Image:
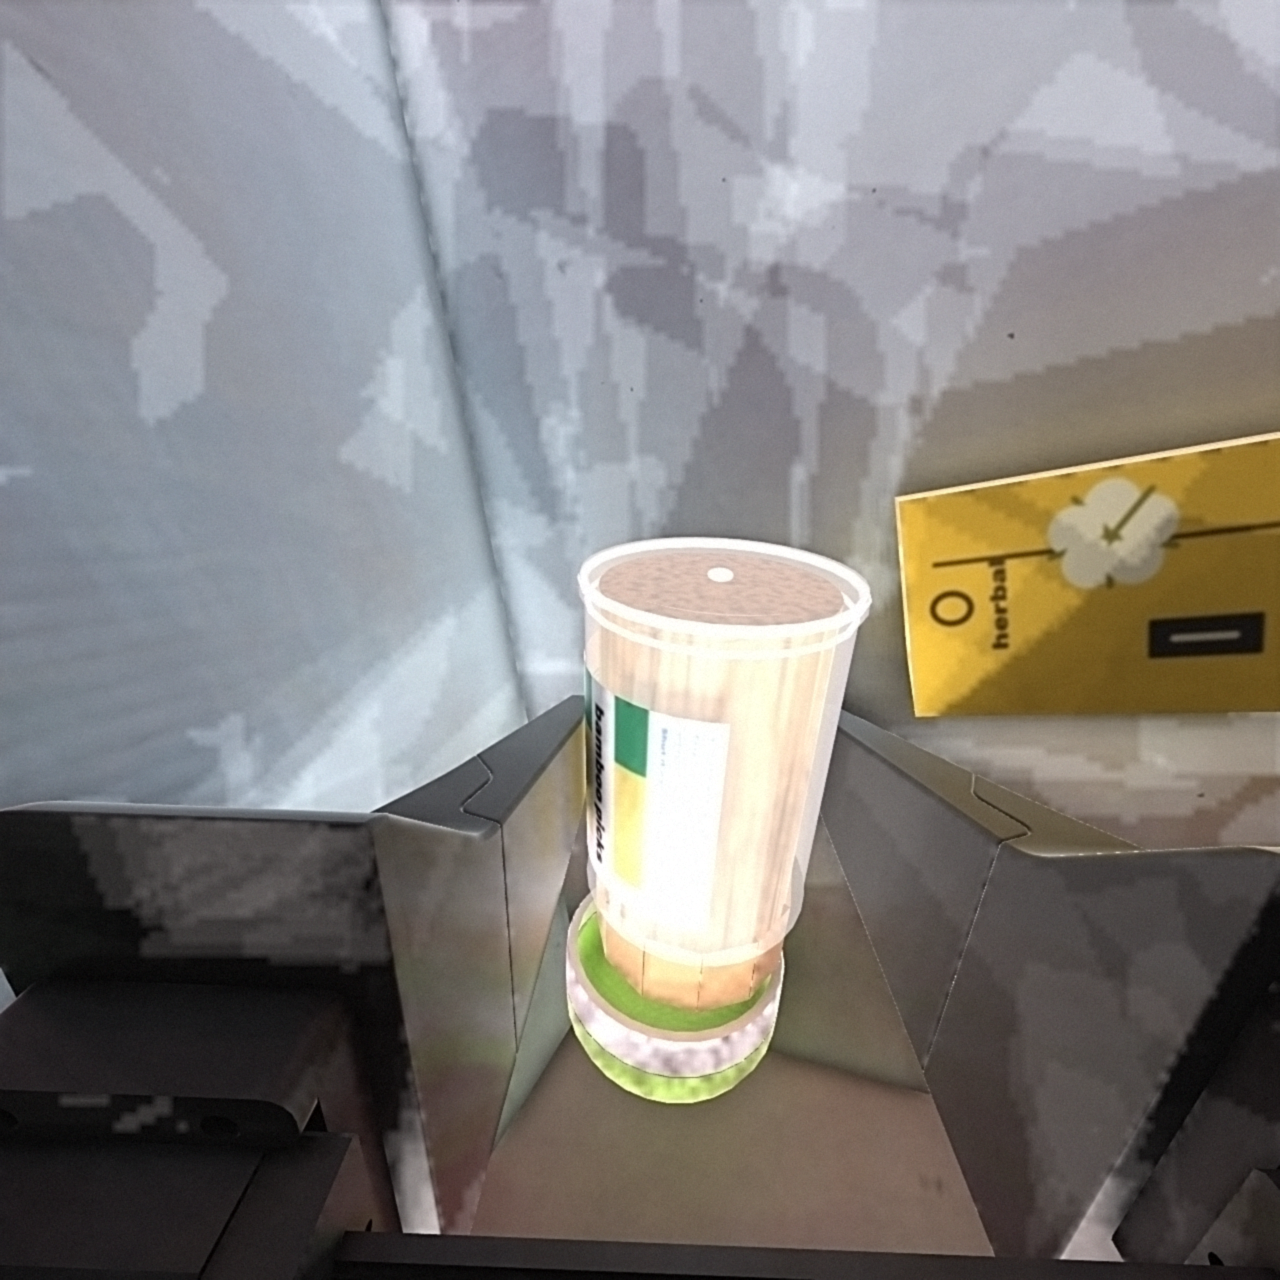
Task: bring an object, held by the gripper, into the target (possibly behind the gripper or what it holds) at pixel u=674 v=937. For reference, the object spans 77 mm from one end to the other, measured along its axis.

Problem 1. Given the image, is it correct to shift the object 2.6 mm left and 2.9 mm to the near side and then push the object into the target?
Not yet. Swing the object's rear end 8° to the far side, pivoting on its leading end. Then make that move, and push it straight in.

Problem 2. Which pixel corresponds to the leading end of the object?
(689, 916)

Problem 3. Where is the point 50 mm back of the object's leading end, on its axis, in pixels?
(707, 718)

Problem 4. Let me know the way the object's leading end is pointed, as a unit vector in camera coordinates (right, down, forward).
[-0.03, 0.91, 0.41]

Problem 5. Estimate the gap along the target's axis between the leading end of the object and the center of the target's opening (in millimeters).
3.0 mm

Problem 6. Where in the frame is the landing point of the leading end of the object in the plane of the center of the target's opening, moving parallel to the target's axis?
(688, 928)

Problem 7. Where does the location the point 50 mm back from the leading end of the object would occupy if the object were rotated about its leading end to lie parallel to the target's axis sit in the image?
(709, 701)

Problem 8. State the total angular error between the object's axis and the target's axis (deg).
8°
